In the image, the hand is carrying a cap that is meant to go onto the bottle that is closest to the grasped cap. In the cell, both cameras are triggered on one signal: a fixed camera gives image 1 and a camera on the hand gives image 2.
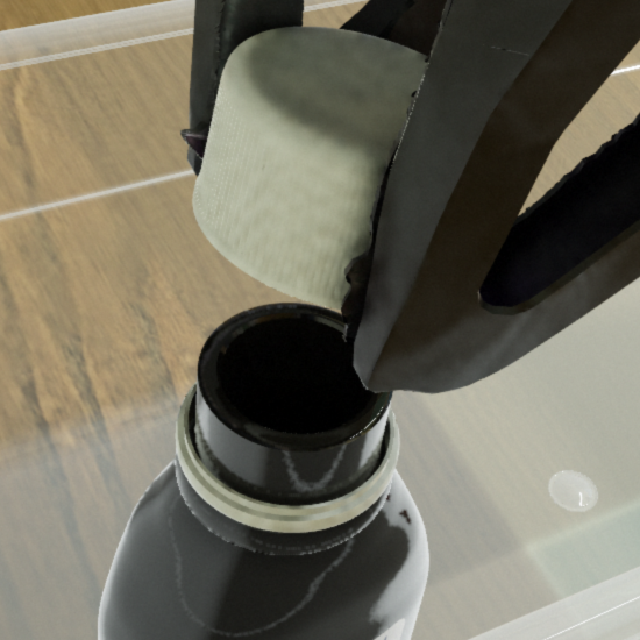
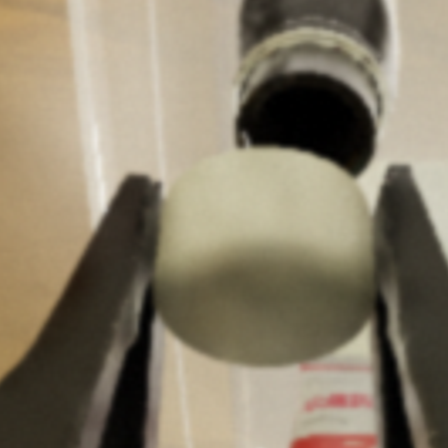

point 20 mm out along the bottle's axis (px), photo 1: (312, 253)
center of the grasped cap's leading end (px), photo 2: (266, 223)
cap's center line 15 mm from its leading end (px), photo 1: (369, 100)
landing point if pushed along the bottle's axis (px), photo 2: (285, 136)

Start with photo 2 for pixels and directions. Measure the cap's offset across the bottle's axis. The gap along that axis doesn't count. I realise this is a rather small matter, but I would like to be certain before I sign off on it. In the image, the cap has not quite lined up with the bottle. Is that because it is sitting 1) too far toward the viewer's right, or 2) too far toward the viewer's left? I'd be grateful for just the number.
2

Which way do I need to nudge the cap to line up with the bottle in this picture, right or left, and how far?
Right, 3.3 mm
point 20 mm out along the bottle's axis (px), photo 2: (293, 200)
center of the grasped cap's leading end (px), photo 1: (332, 228)

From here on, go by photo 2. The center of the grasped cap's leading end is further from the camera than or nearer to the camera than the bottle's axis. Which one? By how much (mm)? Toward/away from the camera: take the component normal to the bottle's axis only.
further, 0.5 mm
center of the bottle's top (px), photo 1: (297, 370)
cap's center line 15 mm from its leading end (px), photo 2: (264, 305)
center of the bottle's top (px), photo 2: (304, 137)
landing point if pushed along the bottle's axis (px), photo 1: (308, 390)

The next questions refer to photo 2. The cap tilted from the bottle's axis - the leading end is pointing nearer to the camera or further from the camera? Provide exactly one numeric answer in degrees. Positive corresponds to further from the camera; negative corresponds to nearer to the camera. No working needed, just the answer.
-11

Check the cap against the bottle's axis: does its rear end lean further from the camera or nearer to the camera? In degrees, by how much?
further, 11 degrees

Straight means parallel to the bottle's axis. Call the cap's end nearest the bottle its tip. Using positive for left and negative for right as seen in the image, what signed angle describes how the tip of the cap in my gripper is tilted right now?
8°

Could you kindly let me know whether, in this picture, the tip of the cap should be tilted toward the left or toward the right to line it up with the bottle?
The tip should be tilted toward the right.

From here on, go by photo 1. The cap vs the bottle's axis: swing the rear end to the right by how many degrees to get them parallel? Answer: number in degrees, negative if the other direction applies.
-7

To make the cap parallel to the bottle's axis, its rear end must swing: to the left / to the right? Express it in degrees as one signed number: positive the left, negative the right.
+7
